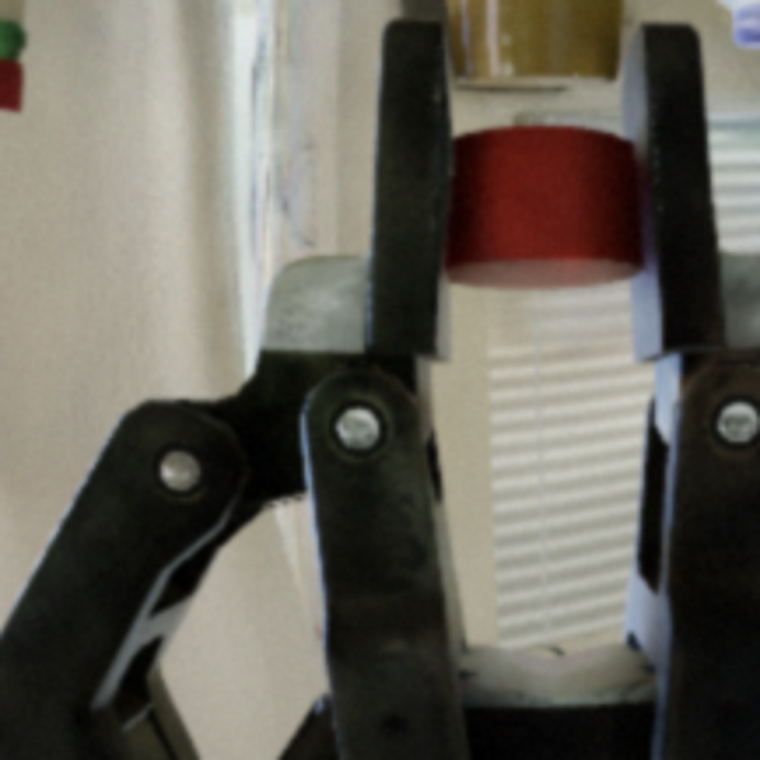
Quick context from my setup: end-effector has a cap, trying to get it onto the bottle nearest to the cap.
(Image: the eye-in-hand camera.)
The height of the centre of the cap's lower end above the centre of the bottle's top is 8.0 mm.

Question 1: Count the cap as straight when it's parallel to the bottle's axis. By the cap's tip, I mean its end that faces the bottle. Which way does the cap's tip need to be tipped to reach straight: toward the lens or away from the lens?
Toward the lens, by 15°.

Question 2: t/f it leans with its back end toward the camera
true

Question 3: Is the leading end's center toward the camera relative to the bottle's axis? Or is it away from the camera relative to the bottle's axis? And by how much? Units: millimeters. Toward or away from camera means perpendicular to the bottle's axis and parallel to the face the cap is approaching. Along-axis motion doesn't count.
Can't tell exactly from this view: probably between 11.0 mm toward and 10.0 mm away. I'd look again from closer, or from another side.

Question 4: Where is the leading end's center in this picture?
[536, 153]

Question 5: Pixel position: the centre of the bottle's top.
[536, 82]

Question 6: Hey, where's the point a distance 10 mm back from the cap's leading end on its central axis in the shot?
[538, 236]

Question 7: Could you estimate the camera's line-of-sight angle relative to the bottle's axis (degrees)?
86°

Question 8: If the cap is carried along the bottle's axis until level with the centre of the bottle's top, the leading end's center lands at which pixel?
[535, 86]
